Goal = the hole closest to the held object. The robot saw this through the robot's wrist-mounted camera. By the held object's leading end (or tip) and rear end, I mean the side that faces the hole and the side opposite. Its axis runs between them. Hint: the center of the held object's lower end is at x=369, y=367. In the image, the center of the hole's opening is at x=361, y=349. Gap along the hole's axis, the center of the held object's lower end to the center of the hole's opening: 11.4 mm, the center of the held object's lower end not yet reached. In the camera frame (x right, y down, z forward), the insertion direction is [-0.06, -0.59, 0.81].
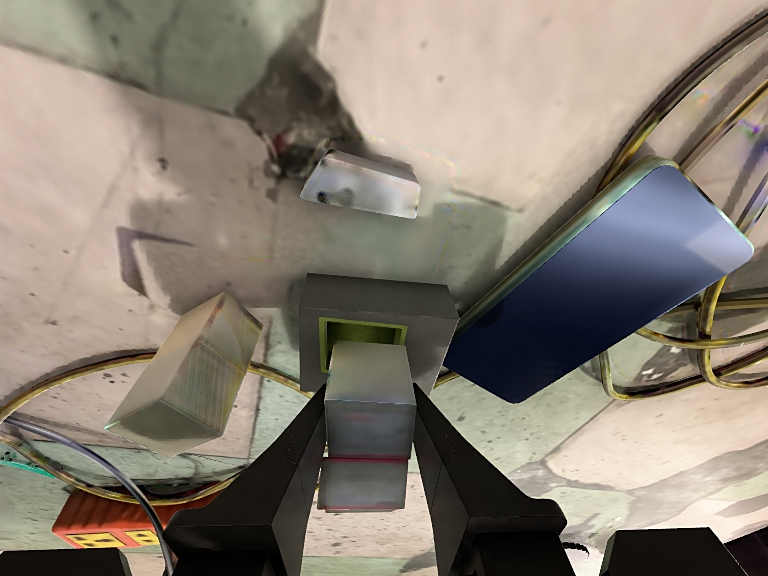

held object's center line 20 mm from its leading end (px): x=369, y=394
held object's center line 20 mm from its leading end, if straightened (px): x=370, y=399
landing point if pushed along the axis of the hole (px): x=369, y=352
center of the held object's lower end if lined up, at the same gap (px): x=361, y=364
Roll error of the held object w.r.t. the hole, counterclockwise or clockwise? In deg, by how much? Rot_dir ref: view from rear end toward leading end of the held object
3° counterclockwise
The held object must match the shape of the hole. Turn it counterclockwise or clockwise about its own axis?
clockwise
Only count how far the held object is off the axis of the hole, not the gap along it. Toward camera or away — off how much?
3 mm away from the camera.
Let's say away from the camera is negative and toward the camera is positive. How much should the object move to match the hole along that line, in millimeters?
+3 mm
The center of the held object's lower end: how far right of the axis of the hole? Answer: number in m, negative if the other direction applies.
0.004
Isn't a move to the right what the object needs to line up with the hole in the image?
No
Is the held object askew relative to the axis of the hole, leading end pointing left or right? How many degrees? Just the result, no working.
1° right
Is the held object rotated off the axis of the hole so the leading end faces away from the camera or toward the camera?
away
